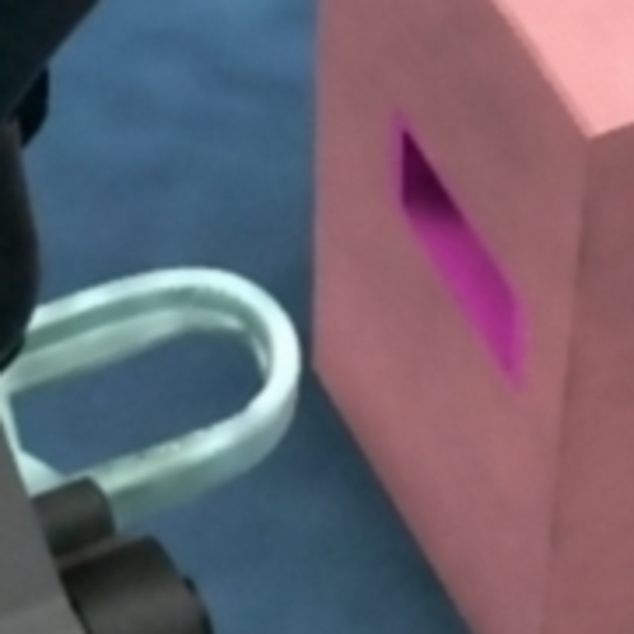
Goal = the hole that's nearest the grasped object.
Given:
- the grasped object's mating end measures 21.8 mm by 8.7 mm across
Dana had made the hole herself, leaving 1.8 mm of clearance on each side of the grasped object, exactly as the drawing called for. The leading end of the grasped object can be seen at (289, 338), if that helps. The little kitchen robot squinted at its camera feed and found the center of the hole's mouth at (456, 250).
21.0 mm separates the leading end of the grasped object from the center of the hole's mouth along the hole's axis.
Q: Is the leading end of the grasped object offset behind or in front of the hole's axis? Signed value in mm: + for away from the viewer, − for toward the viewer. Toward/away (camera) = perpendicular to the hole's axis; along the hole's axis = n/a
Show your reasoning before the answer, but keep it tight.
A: Leading end at (289, 338), hole at (456, 250)
Gap along the axis ≈ 21.0 mm
Pushed straight in, it lands at (481, 269)
Its miss has a component of 17.4 px toward the viewer
Scale that way ≈ 3.18 px/mm
Offset = 17.4 / 3.18 = 5.5 mm
=> -5.5
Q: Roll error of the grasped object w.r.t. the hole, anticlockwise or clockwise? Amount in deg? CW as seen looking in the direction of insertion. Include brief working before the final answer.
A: Across its leading end, its midline runs from (267, 295) to (312, 381)
Matched to the hole, that would run from (267, 301) to (312, 375)
So it's rolled about 12° clockwise
=> 12 degrees clockwise
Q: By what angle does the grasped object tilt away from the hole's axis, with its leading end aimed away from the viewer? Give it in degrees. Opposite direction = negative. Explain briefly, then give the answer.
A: Leading end at (289, 338)
20 mm back along its center line: (102, 410)
If it were straight, that would be at (101, 406)
The difference has a component of 0.4 px away from the viewer
At about 2.25 px/mm, that's 0.4 / 2.25 = 0.2 mm
Its tail end leans asin(0.2 / 20) = 1° that way, so its leading end points toward the viewer
=> -1
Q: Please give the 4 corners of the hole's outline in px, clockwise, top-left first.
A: (403, 125), (516, 299), (510, 377), (400, 204)
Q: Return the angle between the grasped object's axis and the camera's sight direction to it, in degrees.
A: 75
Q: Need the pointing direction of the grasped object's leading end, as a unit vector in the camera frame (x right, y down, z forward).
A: [0.89, -0.36, 0.27]
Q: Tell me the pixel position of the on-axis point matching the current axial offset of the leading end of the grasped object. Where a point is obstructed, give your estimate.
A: (266, 318)
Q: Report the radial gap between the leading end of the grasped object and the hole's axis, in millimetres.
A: 6.1
